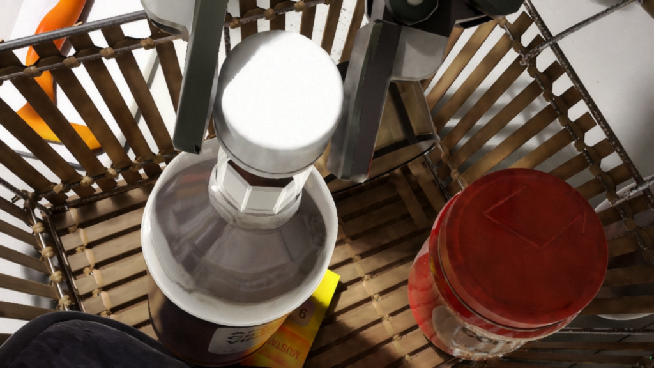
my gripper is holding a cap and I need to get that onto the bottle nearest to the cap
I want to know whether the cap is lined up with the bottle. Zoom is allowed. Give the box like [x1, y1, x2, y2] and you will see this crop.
[180, 20, 380, 220]
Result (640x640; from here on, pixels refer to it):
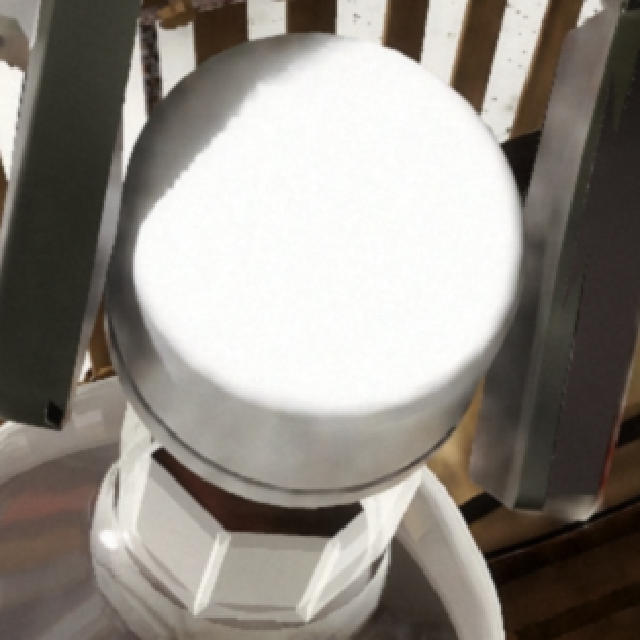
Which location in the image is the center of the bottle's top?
(280, 418)
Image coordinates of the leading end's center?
(295, 319)
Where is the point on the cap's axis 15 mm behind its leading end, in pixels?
(327, 246)
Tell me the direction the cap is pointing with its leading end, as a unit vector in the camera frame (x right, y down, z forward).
[-0.24, 0.27, 0.93]
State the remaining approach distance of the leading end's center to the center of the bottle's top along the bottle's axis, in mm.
13.1 mm
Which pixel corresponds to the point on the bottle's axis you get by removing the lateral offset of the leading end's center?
(305, 347)
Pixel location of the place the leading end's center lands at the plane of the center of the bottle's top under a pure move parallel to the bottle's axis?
(271, 392)
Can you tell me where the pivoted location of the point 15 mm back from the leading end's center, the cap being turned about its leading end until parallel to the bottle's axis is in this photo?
(327, 223)
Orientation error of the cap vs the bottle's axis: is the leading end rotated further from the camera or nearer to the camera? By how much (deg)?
7.1° further
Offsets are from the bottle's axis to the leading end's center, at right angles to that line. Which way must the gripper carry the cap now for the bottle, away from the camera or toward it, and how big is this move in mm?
Toward the camera, 2.2 mm.
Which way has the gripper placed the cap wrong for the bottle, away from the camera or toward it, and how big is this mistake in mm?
Away from the camera, 2.2 mm.
